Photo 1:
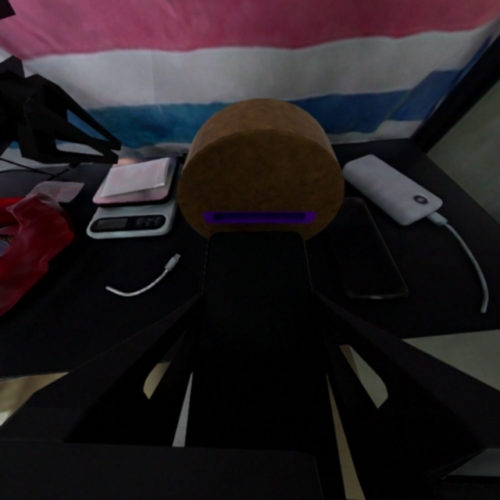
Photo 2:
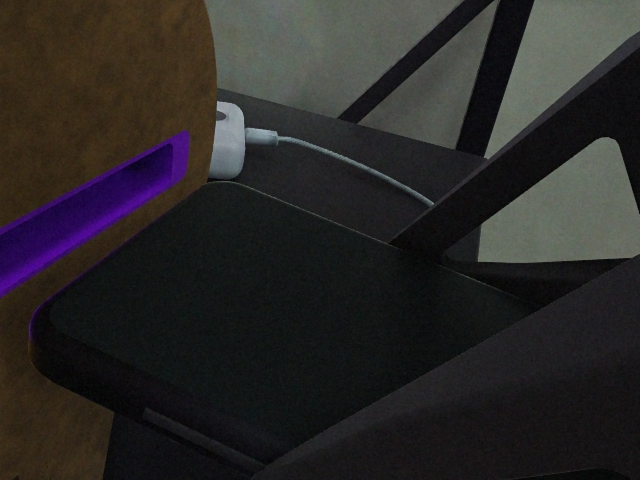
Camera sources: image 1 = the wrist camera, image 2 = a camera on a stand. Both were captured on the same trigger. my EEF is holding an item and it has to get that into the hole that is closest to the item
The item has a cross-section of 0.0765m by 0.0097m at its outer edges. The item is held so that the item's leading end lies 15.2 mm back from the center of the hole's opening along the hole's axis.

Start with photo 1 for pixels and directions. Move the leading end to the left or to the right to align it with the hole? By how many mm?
right, 3.0 mm
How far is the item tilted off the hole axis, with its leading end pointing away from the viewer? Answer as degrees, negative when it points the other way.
-5
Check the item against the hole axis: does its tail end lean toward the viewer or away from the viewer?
away
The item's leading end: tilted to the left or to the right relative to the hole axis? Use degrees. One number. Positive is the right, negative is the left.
-1
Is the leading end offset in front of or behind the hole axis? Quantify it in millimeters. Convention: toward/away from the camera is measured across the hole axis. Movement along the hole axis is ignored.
behind, 0.5 mm
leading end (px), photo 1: [255, 232]
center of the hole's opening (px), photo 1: [258, 217]
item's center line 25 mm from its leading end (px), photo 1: [256, 261]
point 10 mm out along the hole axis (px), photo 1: [258, 227]
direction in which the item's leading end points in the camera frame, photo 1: [-0.01, -0.92, 0.39]
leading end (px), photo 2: [130, 247]
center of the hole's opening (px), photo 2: [79, 217]
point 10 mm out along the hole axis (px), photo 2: [118, 231]
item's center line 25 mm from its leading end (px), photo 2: [235, 292]
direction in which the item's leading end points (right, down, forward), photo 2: [-0.91, -0.38, 0.16]
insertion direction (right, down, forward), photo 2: [-0.92, -0.32, 0.21]
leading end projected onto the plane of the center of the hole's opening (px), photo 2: [70, 224]
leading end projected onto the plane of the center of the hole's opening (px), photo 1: [255, 218]
